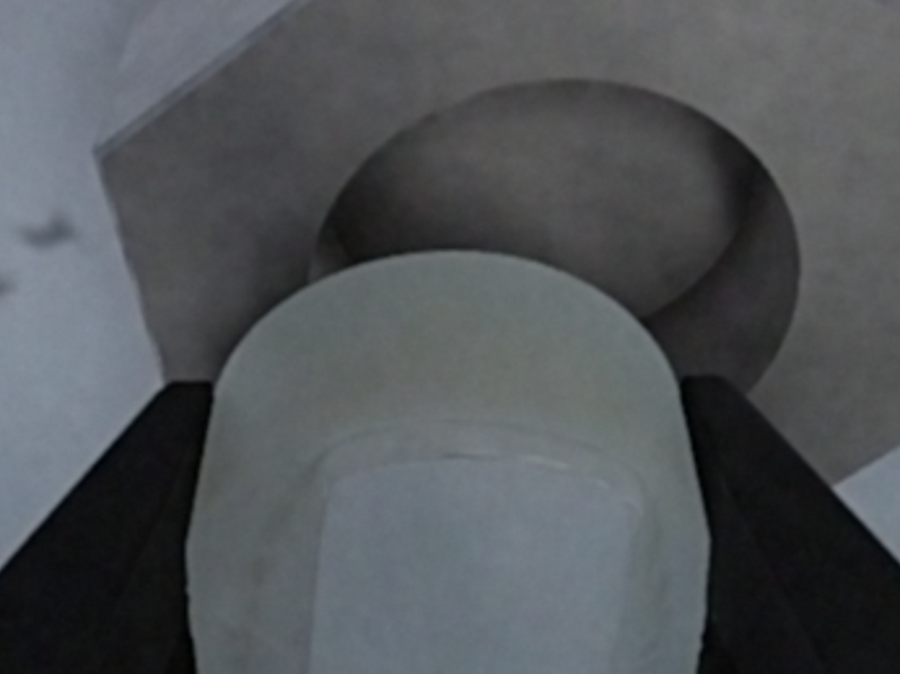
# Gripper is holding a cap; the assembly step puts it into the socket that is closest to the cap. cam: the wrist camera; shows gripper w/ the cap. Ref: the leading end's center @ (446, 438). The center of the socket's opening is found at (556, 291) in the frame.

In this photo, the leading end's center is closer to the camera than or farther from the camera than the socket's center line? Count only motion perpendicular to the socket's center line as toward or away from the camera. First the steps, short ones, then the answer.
Leading end at (446, 438), socket at (556, 291)
Gap along the axis ≈ 5.1 mm
Pushed straight in, it lands at (445, 386)
Its miss has a component of 85.3 px farther from the camera
Scale that way ≈ 11.56 px/mm
Offset = 85.3 / 11.56 = 7.4 mm
Answer: farther
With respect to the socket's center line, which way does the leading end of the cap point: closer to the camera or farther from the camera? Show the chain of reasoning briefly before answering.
If it were straight, the cap would be seen about 43° from end-on
It's seen about 45° from end-on
Its rear end leans 45 - 43 = 2° farther from the camera, so its leading end points closer to the camera
Answer: closer
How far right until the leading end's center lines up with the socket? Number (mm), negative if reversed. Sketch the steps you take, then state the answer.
Leading end at (446, 438), socket at (556, 291)
Gap along the axis ≈ 5.1 mm
Pushed straight in, it lands at (445, 386)
Its miss has a component of 118.7 px left
Scale that way ≈ 14.55 px/mm
Offset = 118.7 / 14.55 = 8.2 mm
Answer: 8.2
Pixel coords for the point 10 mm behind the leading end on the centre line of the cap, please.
(448, 559)
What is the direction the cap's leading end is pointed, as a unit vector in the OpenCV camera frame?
[-0.04, -0.45, 0.89]
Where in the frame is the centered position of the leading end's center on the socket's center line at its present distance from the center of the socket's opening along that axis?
(563, 341)
